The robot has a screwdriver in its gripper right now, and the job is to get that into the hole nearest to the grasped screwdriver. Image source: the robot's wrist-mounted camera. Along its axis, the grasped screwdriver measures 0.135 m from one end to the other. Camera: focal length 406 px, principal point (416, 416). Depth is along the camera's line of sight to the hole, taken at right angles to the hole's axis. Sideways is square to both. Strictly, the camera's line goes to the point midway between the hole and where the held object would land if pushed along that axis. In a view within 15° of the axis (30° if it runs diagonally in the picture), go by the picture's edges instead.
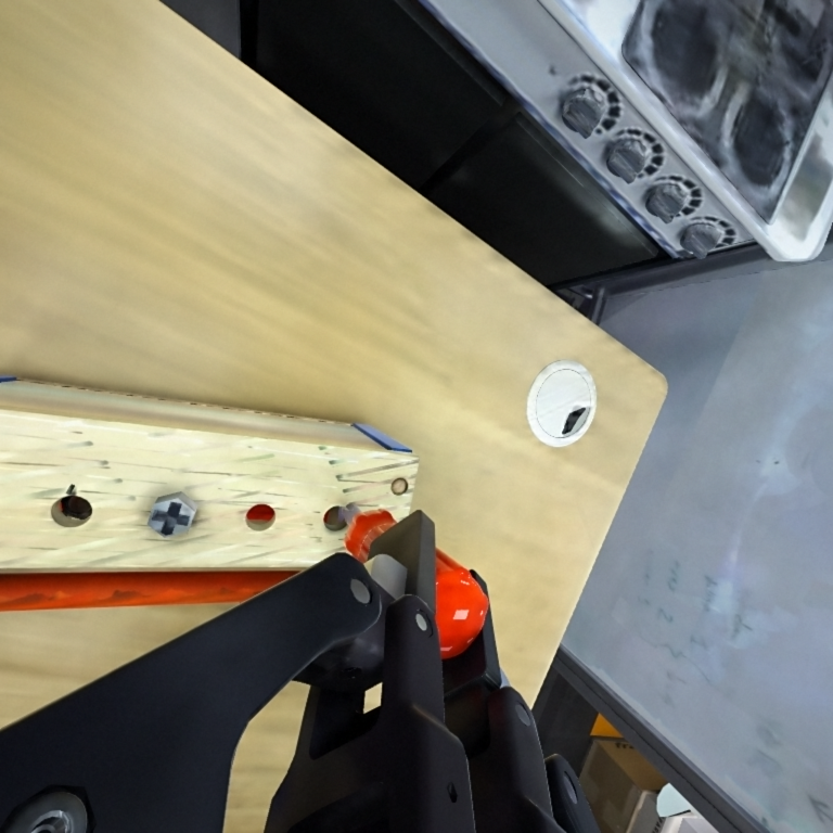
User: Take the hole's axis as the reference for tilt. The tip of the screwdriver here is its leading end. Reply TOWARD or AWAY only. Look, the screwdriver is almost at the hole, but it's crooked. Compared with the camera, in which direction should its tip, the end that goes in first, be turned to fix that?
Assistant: TOWARD
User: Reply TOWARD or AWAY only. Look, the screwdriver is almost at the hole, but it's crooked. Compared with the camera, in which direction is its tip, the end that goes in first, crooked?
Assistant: AWAY
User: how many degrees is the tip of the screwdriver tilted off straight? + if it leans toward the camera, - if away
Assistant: -7°
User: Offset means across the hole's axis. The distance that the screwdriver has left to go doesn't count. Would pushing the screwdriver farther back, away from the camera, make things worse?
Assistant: No
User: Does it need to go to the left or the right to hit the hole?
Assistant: left
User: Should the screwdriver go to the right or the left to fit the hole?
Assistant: It should go to the left.
